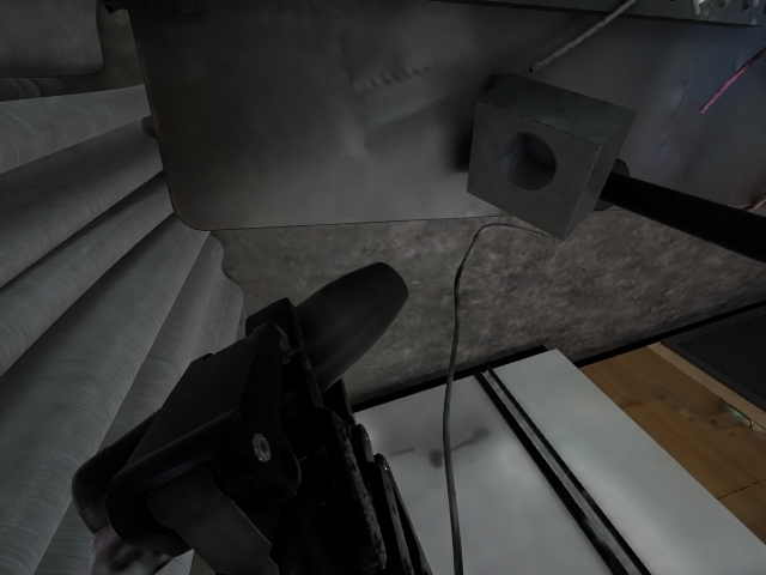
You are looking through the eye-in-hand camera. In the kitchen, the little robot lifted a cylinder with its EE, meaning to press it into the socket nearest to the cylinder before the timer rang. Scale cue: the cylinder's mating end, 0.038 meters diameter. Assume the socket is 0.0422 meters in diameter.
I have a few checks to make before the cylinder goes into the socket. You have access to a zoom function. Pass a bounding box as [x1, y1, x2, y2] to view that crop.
[190, 60, 610, 480]
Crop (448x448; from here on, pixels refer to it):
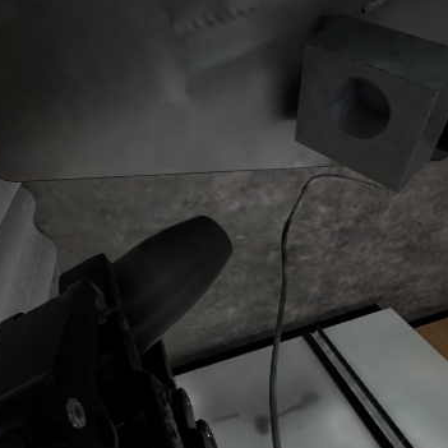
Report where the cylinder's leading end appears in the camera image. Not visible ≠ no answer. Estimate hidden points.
(215, 234)
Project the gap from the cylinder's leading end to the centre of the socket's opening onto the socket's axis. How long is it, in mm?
134.8 mm
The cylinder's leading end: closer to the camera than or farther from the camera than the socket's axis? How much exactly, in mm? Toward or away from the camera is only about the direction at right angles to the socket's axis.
8.0 mm closer
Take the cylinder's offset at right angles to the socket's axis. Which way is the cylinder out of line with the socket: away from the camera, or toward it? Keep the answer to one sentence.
It is out of line toward the camera.
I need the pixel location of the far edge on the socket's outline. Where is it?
(338, 126)
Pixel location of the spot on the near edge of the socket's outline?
(381, 89)
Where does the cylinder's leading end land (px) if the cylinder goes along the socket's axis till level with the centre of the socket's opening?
(368, 104)
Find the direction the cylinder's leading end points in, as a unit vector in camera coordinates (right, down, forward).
[0.71, -0.59, 0.39]
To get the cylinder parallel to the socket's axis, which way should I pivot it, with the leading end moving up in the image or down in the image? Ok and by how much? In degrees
1° up
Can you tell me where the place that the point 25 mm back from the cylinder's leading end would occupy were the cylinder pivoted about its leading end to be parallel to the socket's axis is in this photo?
(178, 266)
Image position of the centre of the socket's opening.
(358, 109)
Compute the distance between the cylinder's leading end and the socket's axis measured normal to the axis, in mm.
8.2
